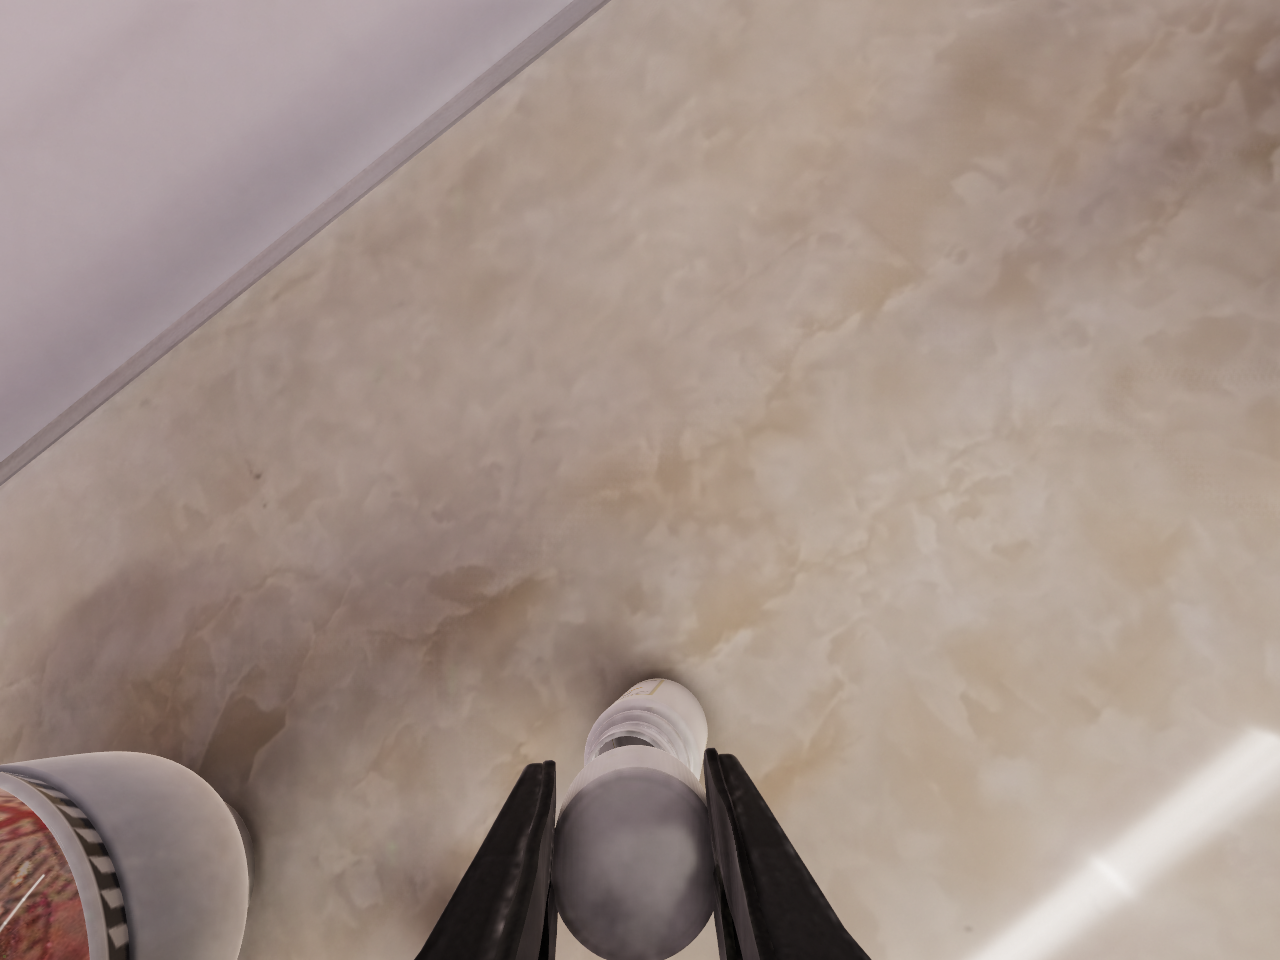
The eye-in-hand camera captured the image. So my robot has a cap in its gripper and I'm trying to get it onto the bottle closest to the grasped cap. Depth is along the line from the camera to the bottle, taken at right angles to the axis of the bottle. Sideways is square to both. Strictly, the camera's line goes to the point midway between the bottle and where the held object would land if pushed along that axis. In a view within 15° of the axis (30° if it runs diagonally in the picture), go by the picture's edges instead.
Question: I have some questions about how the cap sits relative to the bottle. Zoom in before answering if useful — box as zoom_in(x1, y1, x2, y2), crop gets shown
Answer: zoom_in(480, 610, 830, 960)
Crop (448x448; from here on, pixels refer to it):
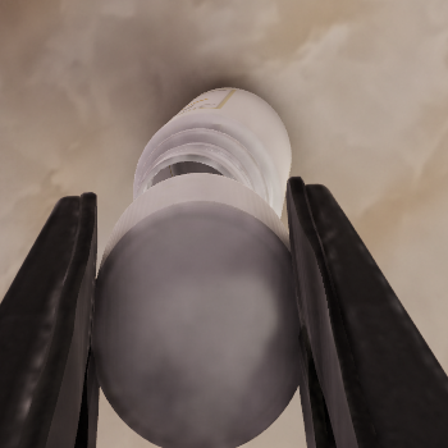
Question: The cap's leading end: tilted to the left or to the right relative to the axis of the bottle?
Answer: left
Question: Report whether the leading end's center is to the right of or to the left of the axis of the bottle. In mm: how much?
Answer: 5.5 mm right
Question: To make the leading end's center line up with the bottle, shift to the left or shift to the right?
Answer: left
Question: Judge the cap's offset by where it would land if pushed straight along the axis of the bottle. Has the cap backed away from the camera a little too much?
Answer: No
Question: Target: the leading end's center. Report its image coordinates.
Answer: [199, 280]
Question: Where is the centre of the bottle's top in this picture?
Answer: [190, 221]
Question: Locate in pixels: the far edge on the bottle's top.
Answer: [160, 279]
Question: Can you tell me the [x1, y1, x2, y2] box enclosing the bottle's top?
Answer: [131, 154, 250, 289]
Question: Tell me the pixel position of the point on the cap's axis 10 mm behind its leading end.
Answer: [199, 314]
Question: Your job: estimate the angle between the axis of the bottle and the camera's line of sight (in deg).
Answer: 21
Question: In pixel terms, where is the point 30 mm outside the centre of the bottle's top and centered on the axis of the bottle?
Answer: [152, 288]
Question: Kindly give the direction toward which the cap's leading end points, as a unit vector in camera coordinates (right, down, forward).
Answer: [-0.01, 0.21, 0.98]
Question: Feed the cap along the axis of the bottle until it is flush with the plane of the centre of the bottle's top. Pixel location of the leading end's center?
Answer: [233, 199]
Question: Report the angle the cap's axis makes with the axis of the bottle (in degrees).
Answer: 11
